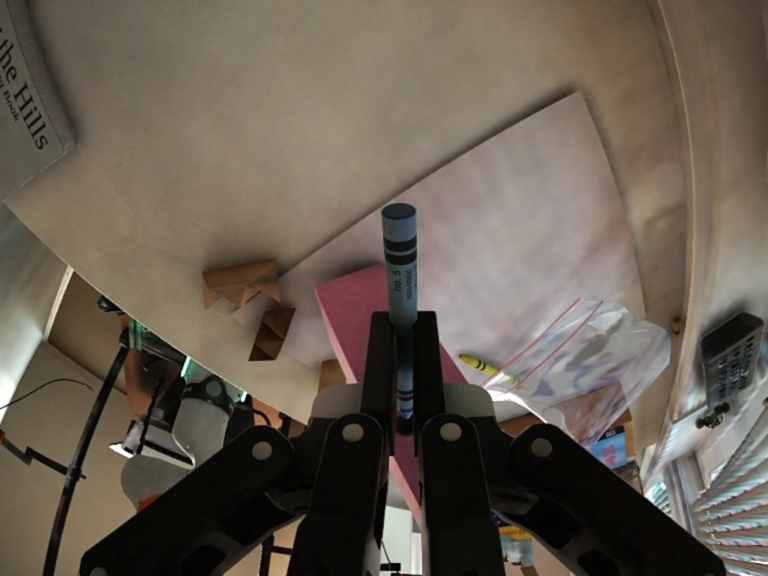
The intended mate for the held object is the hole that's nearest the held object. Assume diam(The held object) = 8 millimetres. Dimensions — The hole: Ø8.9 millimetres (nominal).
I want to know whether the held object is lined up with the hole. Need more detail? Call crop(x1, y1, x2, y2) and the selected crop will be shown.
crop(350, 380, 450, 480)
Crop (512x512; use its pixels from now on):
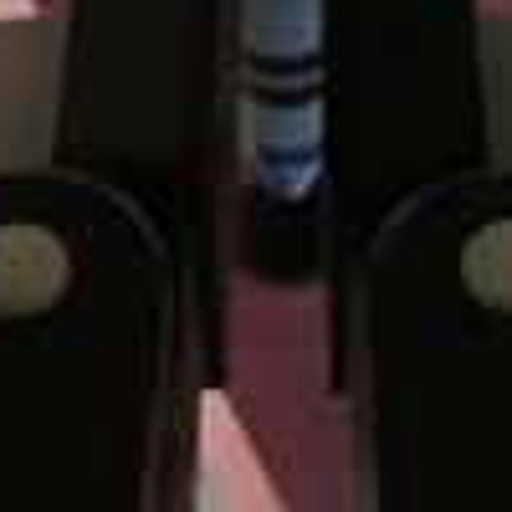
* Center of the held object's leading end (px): (289, 187)
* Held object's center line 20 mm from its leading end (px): (285, 51)
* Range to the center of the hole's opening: 15.6 cm
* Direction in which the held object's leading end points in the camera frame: [0.06, 0.77, 0.64]
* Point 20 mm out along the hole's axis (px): (285, 128)
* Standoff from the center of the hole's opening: 9.4 mm
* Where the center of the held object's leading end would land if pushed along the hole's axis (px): (290, 231)
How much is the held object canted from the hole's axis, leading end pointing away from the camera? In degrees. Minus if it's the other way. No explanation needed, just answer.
-5
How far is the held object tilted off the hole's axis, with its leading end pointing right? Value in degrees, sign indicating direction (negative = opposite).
0
